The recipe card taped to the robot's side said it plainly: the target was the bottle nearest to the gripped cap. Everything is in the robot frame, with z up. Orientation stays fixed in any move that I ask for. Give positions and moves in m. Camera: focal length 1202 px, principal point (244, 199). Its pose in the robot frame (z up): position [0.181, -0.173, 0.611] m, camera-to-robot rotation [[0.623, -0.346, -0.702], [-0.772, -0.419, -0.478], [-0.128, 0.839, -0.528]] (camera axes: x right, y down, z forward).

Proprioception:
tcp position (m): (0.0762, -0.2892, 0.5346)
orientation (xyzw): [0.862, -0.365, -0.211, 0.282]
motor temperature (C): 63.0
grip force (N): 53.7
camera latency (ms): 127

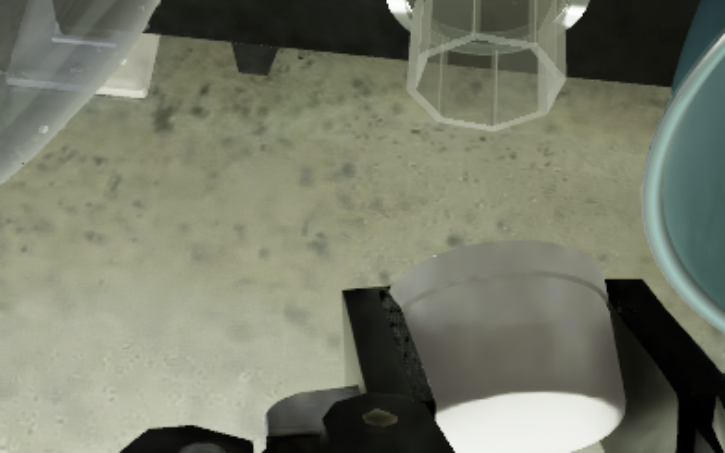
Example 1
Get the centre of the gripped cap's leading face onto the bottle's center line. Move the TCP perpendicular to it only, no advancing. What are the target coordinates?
(0.0750, -0.2875, 0.5346)
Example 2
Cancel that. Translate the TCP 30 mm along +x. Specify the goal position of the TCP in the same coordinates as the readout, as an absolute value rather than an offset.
(0.1062, -0.2892, 0.5346)
